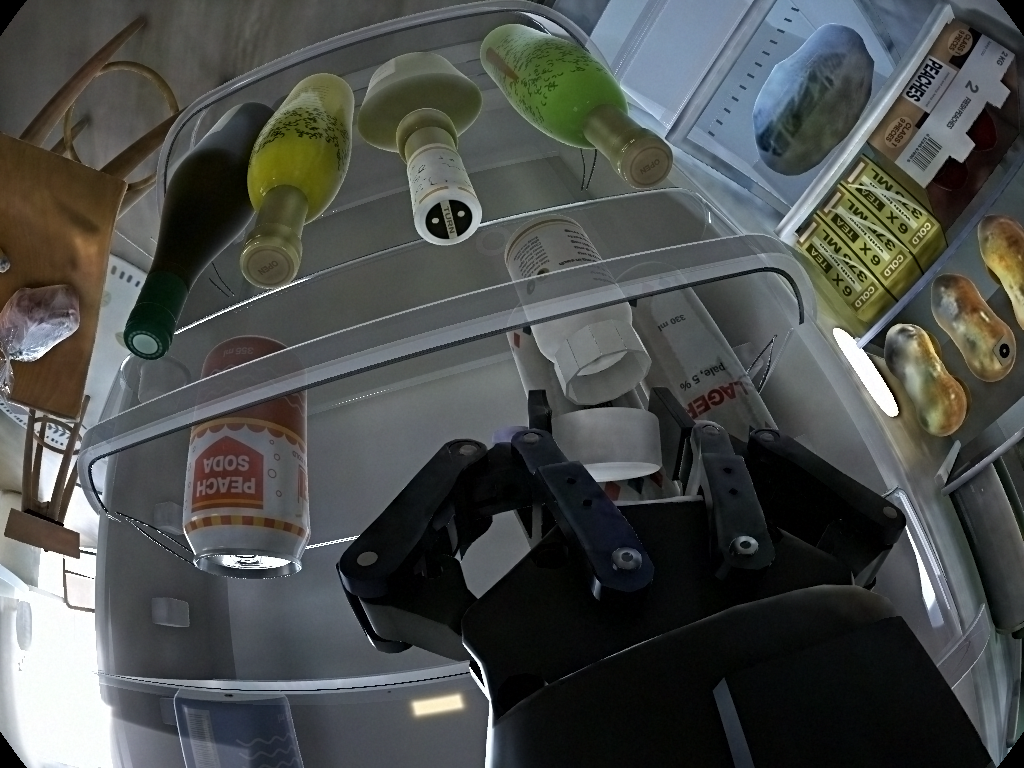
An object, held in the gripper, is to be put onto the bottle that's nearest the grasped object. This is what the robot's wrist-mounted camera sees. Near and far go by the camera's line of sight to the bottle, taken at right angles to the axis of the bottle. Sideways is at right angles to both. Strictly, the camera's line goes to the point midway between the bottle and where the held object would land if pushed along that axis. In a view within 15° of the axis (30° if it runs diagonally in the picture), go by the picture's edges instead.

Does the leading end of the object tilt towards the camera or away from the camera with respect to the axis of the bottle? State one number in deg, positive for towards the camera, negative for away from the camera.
5.4
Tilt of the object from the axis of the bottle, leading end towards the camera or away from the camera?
towards
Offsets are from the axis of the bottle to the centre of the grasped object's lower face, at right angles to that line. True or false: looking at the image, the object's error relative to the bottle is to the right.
False
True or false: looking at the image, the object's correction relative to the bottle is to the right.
True
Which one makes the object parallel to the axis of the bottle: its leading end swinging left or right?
left
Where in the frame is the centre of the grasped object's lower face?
(601, 425)
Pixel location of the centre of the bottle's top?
(609, 379)
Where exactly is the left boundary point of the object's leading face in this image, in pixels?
(545, 431)
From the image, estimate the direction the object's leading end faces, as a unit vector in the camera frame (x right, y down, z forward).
[0.00, -0.93, 0.37]
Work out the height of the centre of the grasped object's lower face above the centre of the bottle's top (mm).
17.8 mm
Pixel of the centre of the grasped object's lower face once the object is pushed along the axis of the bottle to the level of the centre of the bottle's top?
(585, 387)
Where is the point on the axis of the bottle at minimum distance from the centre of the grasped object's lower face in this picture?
(625, 417)
